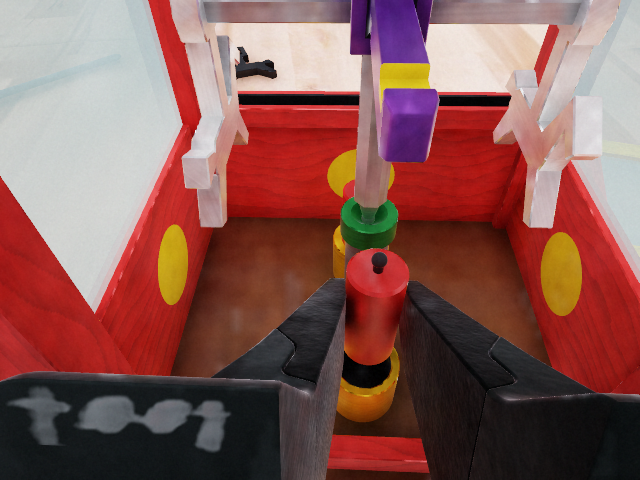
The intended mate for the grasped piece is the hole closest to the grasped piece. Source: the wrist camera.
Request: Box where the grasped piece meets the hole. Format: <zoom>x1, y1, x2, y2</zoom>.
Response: <zoom>260, 210, 460, 410</zoom>
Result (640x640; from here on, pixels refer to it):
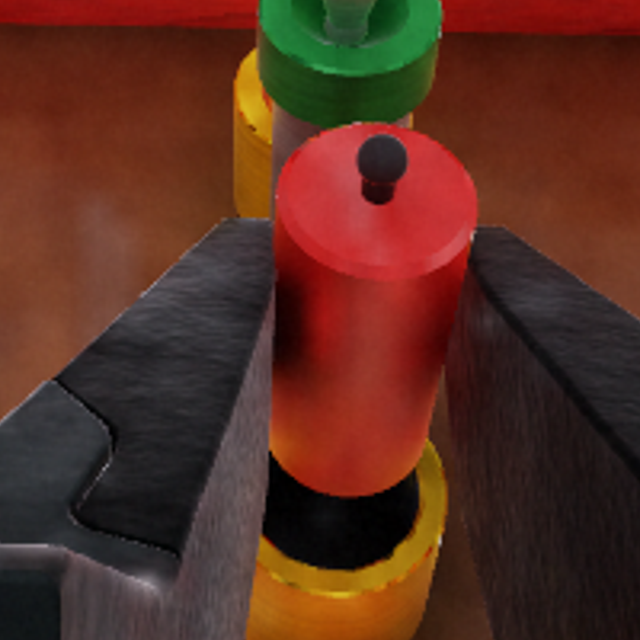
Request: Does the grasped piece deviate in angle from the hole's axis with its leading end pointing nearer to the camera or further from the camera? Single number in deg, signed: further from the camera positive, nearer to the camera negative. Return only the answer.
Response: 0
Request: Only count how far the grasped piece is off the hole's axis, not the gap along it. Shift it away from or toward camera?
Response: Toward
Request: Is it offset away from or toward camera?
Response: Away
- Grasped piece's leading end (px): (344, 425)
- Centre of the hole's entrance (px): (333, 485)
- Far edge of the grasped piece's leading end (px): (351, 356)
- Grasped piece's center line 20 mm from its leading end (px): (363, 291)
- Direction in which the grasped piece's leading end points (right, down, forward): [0.01, 0.68, 0.74]
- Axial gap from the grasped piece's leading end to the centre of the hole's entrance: 6 mm
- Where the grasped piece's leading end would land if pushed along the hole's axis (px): (340, 459)
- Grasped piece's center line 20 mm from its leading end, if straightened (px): (359, 289)
